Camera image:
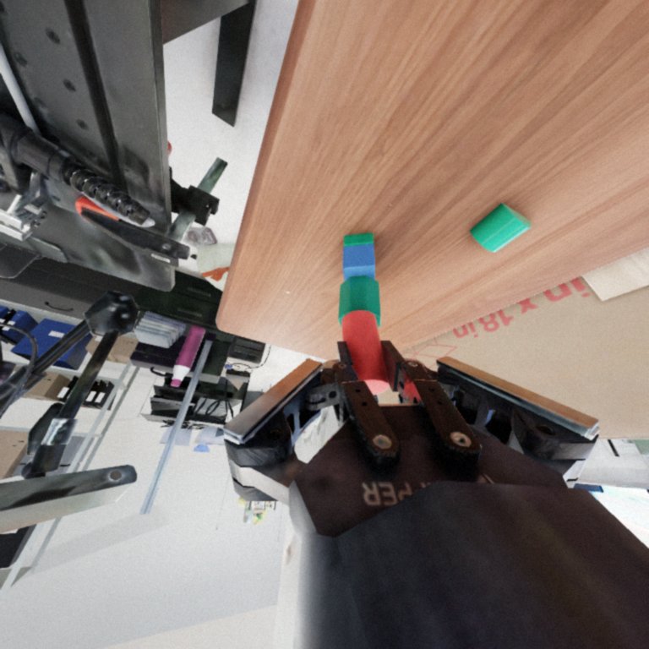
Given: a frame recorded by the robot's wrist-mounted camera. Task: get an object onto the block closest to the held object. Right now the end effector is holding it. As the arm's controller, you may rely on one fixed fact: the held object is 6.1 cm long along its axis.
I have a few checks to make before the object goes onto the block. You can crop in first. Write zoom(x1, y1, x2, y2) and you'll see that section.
zoom(290, 290, 420, 420)
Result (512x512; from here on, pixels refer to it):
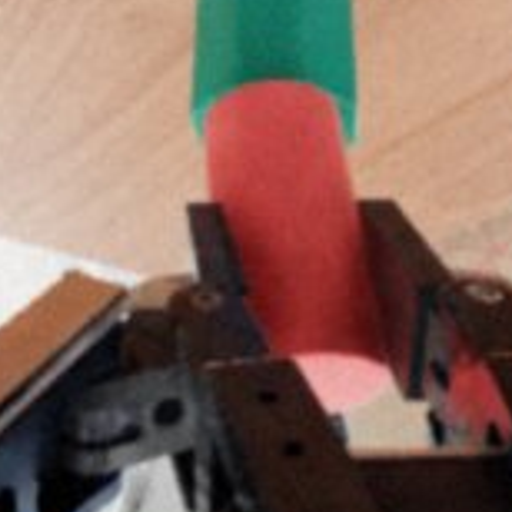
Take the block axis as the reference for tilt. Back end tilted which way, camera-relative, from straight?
Toward the camera.
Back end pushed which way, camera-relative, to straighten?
Away from the camera.
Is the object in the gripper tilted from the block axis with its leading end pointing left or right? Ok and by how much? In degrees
Left, 5°
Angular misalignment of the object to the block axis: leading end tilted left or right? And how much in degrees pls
Left, 5°
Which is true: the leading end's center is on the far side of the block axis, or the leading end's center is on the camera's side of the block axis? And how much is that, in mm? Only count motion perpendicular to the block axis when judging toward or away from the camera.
Camera's side, 8.4 mm
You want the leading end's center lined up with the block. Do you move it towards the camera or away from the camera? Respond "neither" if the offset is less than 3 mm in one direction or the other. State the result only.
Away
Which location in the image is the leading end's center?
(270, 122)
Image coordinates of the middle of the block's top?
(274, 129)
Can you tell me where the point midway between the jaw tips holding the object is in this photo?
(285, 245)
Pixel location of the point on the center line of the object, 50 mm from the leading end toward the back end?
(298, 332)
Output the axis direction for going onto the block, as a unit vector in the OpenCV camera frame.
[0.07, -0.86, 0.51]
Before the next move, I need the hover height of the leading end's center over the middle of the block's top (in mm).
3.3 mm
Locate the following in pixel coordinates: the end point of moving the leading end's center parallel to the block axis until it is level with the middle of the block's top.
(270, 110)
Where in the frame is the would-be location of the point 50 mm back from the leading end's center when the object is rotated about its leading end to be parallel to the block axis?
(273, 343)
